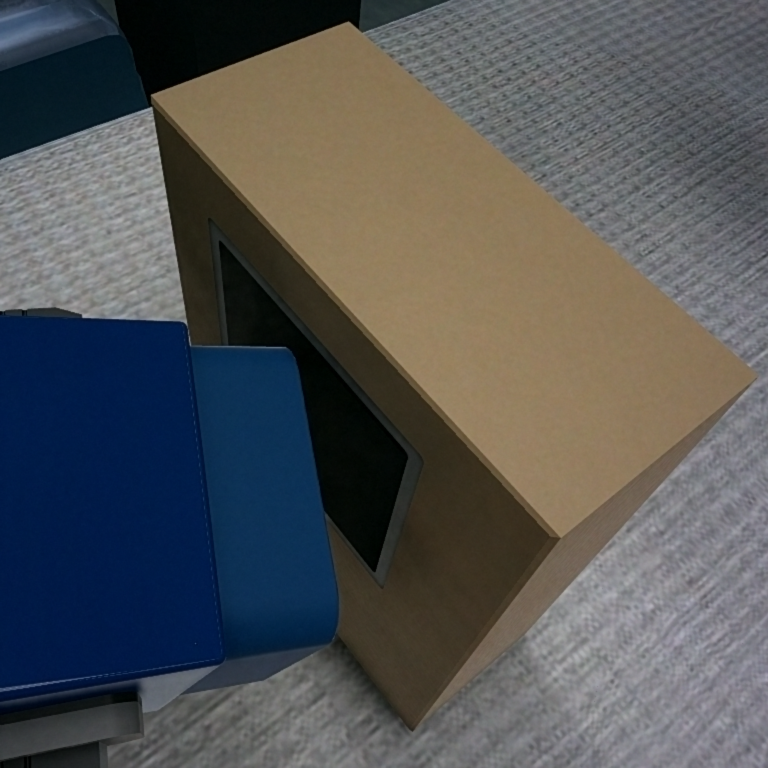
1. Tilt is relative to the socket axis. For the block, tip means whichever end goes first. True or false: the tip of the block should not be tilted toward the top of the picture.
False

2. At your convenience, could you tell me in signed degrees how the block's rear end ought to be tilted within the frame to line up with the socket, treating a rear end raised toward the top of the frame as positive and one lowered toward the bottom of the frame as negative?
-28°

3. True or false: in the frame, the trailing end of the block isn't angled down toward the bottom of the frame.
True

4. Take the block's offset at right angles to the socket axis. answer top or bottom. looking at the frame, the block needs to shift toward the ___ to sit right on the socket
top

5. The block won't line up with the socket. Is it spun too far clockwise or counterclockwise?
It's spun 11° too far clockwise.

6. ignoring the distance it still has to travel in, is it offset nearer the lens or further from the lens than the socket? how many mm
nearer the lens, 3.7 mm

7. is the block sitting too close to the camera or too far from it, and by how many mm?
too close to the camera, 3.7 mm

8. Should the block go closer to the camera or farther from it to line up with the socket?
Farther
